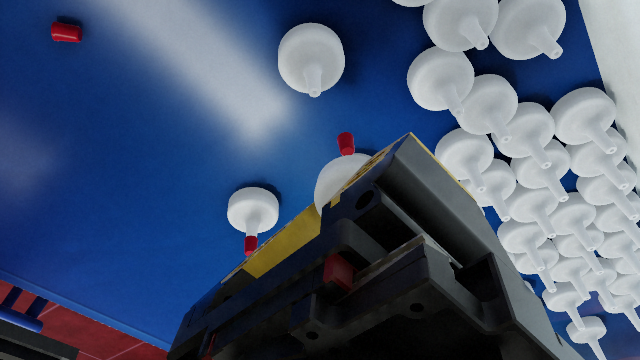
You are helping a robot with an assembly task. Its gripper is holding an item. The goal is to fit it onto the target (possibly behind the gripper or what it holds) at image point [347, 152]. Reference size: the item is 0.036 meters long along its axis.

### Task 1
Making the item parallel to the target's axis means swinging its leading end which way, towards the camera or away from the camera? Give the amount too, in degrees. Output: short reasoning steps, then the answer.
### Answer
Leading end at (354, 187)
10 mm back along its center line: (352, 201)
If it were straight, that would be at (357, 204)
The difference has a component of 3.5 px towards the camera
At about 1.71 px/mm, that's 3.5 / 1.71 = 2.0 mm
Its tail end leans asin(2.0 / 10) = 12° that way, so its leading end points away from the camera
=> towards, 12 deg
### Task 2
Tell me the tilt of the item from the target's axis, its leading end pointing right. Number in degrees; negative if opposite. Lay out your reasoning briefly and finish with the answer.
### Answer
Leading end at (354, 187)
10 mm back along its center line: (352, 201)
If it were straight, that would be at (357, 204)
The difference has a component of 4.2 px left
At about 2.46 px/mm, that's 4.2 / 2.46 = 1.7 mm
Its tail end leans asin(1.7 / 10) = 10° that way, so its leading end points right
=> 10
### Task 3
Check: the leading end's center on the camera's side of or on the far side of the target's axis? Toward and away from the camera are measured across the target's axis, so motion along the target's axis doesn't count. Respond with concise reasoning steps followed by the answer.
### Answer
Leading end at (354, 187), target at (347, 152)
Gap along the axis ≈ 26.7 mm
Pushed straight on, it lands at (347, 149)
Its miss has a component of 3.0 px towards the camera
Scale that way ≈ 1.65 px/mm
Offset = 3.0 / 1.65 = 1.8 mm
=> camera's side
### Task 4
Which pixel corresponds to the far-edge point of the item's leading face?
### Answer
(358, 218)
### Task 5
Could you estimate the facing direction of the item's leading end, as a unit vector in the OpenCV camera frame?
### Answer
[0.14, -0.53, 0.84]
